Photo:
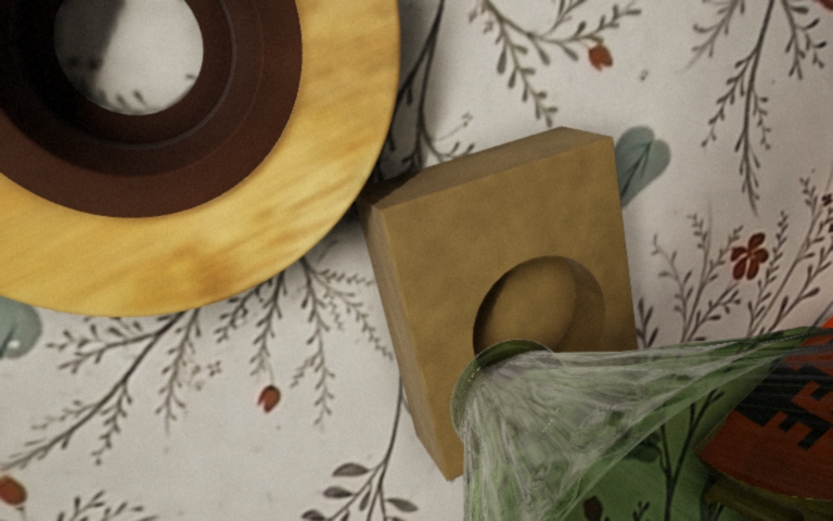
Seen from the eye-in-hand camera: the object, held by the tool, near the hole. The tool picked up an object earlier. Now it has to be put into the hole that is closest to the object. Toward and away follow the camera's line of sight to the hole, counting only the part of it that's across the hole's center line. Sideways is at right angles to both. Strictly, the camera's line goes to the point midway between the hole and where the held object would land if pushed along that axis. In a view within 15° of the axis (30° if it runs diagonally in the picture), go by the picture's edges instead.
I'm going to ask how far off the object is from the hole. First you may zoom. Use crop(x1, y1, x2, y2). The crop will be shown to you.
crop(180, 51, 650, 521)
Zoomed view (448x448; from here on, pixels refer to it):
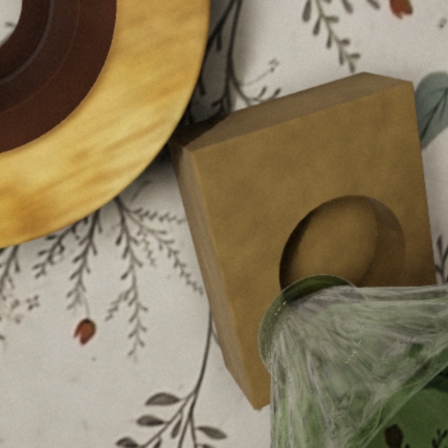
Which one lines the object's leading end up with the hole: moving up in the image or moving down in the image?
Up
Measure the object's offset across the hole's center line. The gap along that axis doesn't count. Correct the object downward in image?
No
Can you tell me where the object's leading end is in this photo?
[312, 329]
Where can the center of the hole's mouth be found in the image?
[344, 263]
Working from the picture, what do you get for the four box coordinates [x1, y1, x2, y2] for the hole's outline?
[279, 195, 405, 328]
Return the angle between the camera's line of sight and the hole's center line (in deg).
36.5
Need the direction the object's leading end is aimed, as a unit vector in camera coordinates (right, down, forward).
[-0.33, -0.27, 0.91]
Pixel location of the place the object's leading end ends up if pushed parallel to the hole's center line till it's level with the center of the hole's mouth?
[303, 320]
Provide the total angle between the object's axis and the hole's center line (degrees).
0.4
